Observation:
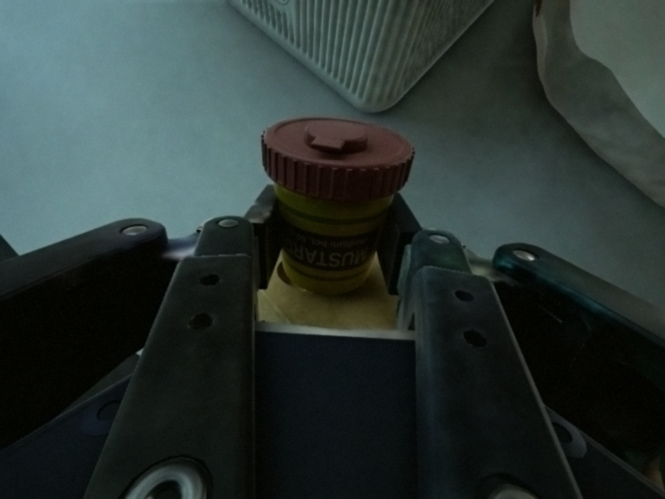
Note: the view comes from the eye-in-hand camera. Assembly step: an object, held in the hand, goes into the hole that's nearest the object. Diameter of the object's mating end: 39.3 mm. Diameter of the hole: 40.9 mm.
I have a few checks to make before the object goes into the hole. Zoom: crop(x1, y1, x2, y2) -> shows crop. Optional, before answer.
crop(150, 90, 470, 410)
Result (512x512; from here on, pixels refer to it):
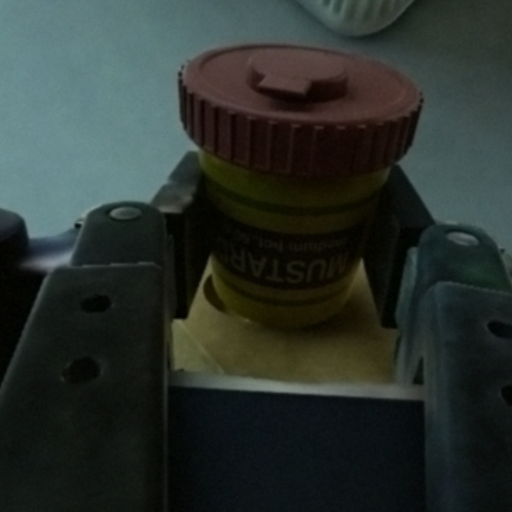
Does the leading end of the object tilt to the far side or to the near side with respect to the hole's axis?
far side
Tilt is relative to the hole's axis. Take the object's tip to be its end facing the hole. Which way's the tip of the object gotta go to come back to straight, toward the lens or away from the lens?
Toward
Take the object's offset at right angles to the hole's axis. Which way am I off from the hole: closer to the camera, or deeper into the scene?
Closer to the camera.
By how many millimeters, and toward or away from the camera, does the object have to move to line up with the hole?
6 mm away from the camera.
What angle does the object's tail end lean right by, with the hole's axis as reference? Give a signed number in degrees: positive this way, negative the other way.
1
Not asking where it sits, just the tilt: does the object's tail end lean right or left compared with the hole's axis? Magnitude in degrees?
1 degree right
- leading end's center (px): (282, 278)
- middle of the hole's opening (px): (274, 287)
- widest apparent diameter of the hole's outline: 142 px
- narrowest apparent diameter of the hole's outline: 67 px
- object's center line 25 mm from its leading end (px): (290, 200)
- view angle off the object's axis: 49 degrees
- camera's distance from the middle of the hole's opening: 13.5 cm
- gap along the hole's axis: 6 mm
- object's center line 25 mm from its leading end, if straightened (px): (289, 189)
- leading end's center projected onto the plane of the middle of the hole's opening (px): (281, 298)
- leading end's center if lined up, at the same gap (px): (275, 267)
